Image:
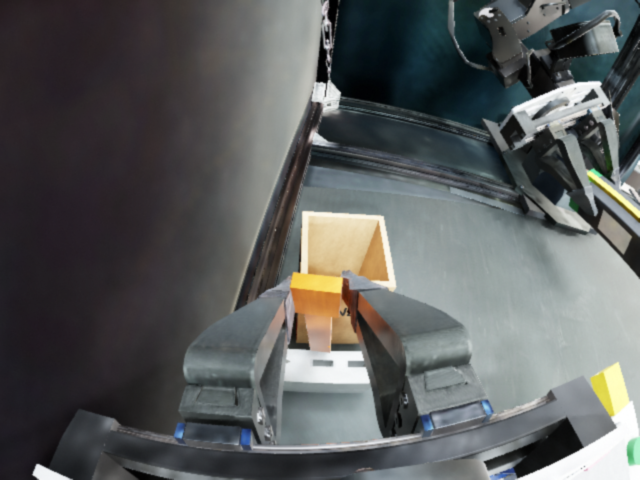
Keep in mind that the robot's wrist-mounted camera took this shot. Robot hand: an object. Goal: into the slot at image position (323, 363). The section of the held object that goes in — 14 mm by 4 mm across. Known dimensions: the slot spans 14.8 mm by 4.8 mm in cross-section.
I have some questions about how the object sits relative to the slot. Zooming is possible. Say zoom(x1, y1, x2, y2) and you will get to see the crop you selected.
zoom(270, 300, 370, 400)
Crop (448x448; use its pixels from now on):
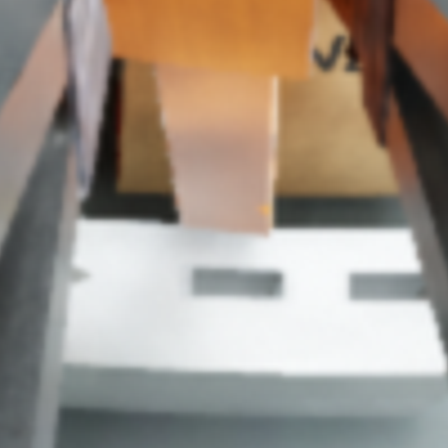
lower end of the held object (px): (226, 220)
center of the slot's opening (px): (237, 283)
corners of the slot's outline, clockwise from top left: (191, 267), (284, 270), (284, 299), (190, 296)
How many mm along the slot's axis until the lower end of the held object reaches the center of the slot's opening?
Unclear from this far: probably 0 to 14 mm. A closer look would settle it.
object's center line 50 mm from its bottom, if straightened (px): (265, 105)
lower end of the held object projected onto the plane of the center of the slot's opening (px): (224, 227)
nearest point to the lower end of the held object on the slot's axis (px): (240, 277)
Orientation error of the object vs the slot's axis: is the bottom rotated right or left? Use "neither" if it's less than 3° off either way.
right
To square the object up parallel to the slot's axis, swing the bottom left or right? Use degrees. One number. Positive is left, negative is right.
6
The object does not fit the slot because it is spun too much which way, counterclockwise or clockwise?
clockwise
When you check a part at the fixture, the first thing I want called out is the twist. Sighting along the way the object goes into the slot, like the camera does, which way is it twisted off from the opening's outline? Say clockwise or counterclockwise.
clockwise
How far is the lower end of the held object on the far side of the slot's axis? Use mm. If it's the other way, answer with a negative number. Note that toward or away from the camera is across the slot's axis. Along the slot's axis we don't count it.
8.1
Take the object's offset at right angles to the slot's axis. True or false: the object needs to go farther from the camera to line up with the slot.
False
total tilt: 7°
